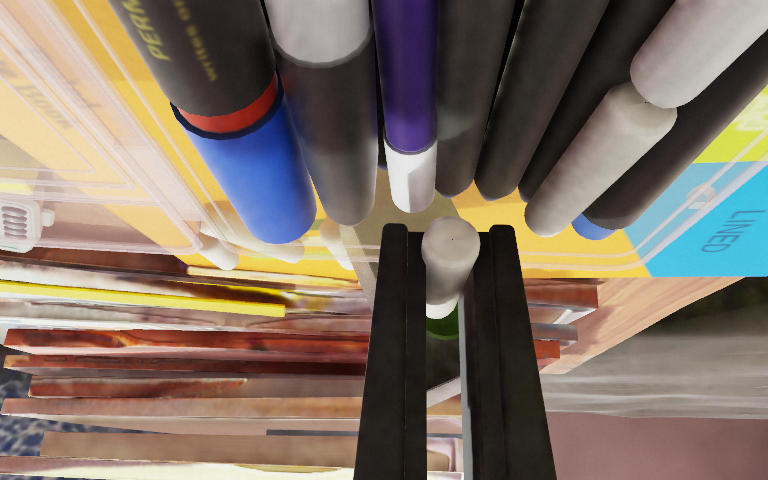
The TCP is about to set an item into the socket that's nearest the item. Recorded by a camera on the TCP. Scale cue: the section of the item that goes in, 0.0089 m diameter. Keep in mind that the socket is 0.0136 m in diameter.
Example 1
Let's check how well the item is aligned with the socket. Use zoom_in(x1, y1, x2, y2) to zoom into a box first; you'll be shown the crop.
zoom_in(370, 230, 500, 360)
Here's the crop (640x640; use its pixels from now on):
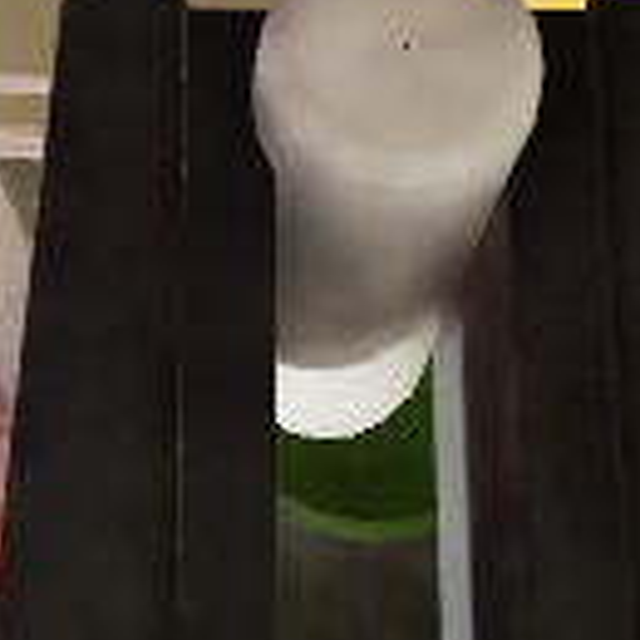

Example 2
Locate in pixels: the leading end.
(324, 347)

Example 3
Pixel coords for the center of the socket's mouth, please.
(370, 364)

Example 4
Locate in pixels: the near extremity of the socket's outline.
(323, 514)

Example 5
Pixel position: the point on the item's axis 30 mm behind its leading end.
(388, 116)

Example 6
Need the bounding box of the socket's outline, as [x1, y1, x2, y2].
[212, 213, 528, 521]

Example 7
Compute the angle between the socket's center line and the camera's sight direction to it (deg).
16°

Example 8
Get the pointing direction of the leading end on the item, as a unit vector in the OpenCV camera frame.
[0.01, 0.35, 0.94]

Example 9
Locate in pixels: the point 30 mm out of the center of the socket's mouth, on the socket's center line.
(450, 135)

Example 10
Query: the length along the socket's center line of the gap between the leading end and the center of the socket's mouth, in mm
0.9 mm

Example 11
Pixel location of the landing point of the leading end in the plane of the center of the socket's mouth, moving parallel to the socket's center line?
(322, 353)

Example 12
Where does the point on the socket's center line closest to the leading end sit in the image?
(372, 358)

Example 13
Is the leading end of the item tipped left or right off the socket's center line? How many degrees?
0°

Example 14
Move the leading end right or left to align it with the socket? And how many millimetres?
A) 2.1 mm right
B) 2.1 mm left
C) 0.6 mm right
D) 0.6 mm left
A

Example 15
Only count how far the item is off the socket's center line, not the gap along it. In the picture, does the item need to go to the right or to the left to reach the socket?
It needs to go to the right.
